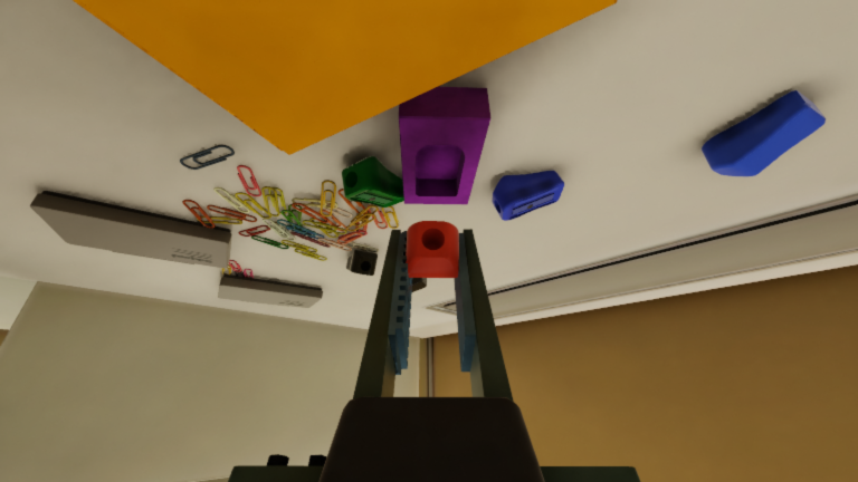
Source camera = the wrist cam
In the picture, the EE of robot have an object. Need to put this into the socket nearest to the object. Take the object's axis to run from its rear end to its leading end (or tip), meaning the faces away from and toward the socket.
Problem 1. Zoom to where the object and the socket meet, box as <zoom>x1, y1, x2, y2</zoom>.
<zoom>330, 60, 560, 290</zoom>
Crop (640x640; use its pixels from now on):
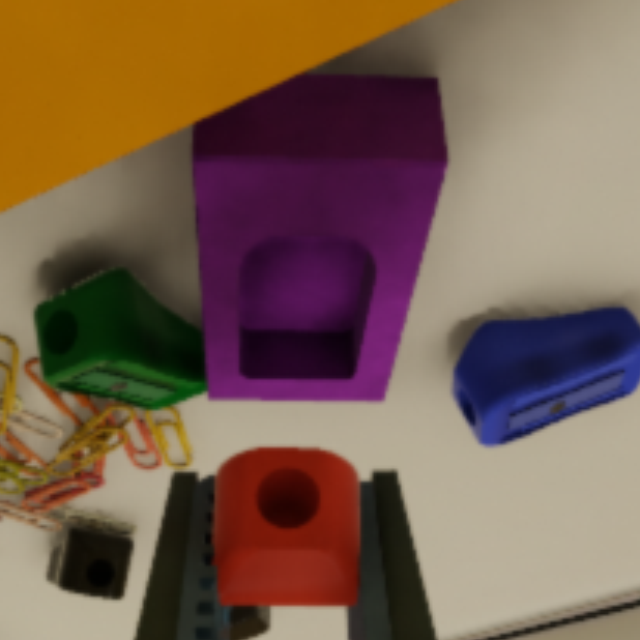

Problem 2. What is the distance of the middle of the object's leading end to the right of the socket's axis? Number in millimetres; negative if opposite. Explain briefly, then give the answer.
Leading end at (285, 493), socket at (303, 316)
Gap along the axis ≈ 33.4 mm
Pushed straight in, it lands at (283, 309)
Its miss has a component of 19.2 px left
Scale that way ≈ 6.13 px/mm
Offset = 19.2 / 6.13 = 3.1 mm
Final answer: -3.1

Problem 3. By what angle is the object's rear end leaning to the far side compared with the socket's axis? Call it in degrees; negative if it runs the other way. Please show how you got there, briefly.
Leading end at (285, 493)
10 mm back along its center line: (285, 560)
If it were straight, that would be at (286, 557)
The difference has a component of 3.3 px to the far side
At about 2.71 px/mm, that's 3.3 / 2.71 = 1.2 mm
Its rear end leans asin(1.2 / 10) = 7° that way, so its leading end points to the near side
Final answer: 7

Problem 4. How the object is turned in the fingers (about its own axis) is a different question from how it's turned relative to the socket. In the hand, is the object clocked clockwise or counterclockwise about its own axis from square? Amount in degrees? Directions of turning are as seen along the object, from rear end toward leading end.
Clockwise, 1 deg
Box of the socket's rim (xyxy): [238, 236, 376, 380]
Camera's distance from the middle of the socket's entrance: 14.5 cm
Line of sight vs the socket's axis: 52 deg
